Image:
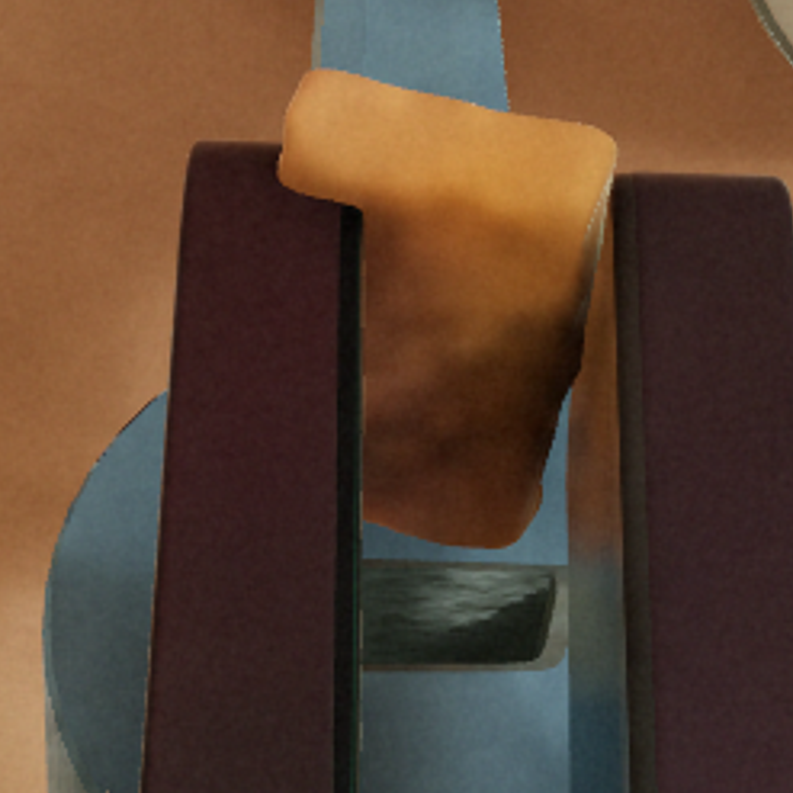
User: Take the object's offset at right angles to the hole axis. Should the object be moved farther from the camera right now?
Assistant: Yes
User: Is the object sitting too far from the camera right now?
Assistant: No
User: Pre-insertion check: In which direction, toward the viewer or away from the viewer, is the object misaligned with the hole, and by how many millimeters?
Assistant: Toward the viewer, 2.4 mm
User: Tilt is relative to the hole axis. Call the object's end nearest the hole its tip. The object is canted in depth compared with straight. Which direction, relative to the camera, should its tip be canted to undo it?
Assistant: Toward the camera
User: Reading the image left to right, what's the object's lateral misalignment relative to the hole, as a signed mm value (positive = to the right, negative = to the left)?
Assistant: -1.8 mm
